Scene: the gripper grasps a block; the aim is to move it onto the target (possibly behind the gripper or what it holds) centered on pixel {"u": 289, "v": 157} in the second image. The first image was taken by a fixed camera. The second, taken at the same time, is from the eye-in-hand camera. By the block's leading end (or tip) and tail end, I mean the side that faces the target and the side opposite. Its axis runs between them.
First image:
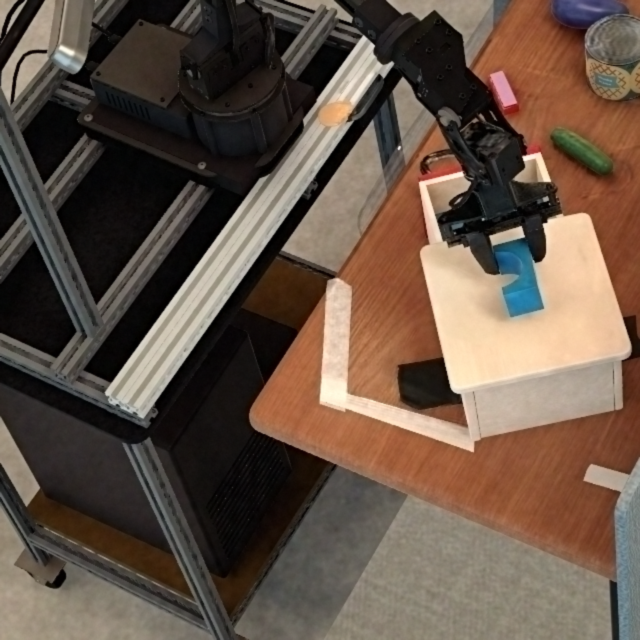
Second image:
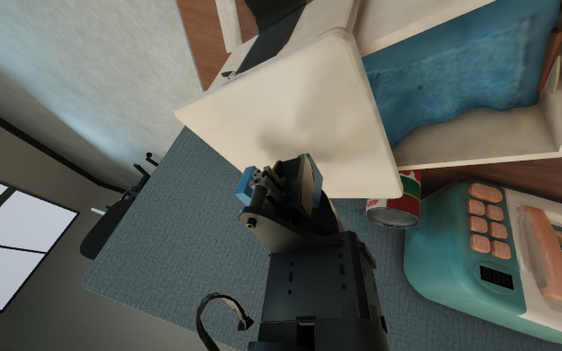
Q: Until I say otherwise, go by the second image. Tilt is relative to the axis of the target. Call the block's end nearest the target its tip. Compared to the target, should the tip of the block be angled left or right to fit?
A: Right.

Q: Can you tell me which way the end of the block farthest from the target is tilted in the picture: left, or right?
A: Right

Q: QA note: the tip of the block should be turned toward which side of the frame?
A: Right

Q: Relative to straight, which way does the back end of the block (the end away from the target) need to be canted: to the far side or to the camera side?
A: Far side

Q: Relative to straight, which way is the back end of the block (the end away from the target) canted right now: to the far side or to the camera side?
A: Camera side

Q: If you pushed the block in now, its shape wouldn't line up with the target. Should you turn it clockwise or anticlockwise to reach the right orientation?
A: Turn it anticlockwise.

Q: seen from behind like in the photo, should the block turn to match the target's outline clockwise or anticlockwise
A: anticlockwise
